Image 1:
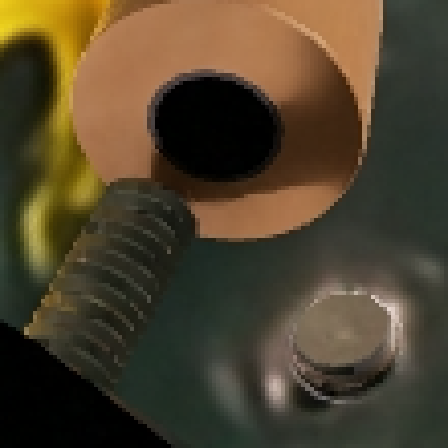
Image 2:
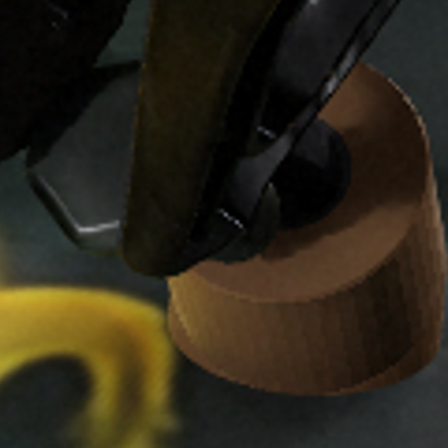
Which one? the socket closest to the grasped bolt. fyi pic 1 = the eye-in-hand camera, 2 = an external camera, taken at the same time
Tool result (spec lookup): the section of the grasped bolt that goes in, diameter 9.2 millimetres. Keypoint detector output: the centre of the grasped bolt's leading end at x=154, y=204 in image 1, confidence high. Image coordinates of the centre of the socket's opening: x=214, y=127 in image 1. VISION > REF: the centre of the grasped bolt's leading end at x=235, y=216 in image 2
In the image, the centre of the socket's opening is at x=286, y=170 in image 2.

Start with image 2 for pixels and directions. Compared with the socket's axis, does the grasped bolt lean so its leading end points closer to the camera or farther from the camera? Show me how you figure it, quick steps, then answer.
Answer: Leading end at x=235, y=216
30 mm back along its center line: x=133, y=162
If it were straight, that would be at x=196, y=63
The difference has a component of 71.1 px closer to the camera
At about 10.05 px/mm, that's 71.1 / 10.05 = 7.1 mm
Its tail end leans asin(7.1 / 30) = 14° that way, so its leading end points farther from the camera
=> farther
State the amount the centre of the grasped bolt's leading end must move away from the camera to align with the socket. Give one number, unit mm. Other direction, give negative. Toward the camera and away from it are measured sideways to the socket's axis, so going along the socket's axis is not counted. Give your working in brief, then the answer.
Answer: Image 2: leading end at x=235, y=216, socket at x=286, y=170
Image 1: leading end at x=154, y=204, socket at x=214, y=127
Let g be the gap along the axis, d the offset away from image 2's camera, and s the offset to the right in image 2
s ≈ -5.6 mm
In image 2 it looks -3.1 mm out along the axis: 0.46 g + 0.89 d + 0.01 s = -3.1
In image 1 it looks 8.3 mm out along the axis: 0.61 g - 0.73 d - 0.31 s = 8.3
Solving: g = 4.1 mm, d = -5.5 mm
=> +5.5
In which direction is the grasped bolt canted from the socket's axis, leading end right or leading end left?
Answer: right
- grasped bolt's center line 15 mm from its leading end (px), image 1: x=81, y=338
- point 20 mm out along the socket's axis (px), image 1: x=164, y=278
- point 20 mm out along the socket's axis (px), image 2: x=263, y=70
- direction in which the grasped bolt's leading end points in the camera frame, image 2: [0.36, 0.12, 0.92]
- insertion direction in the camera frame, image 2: [0.18, 0.41, 0.90]
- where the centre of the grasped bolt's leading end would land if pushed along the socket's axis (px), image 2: x=240, y=235
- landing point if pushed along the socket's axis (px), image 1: x=164, y=176
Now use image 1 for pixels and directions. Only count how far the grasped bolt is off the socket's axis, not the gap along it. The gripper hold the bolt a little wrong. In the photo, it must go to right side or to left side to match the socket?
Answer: Right side
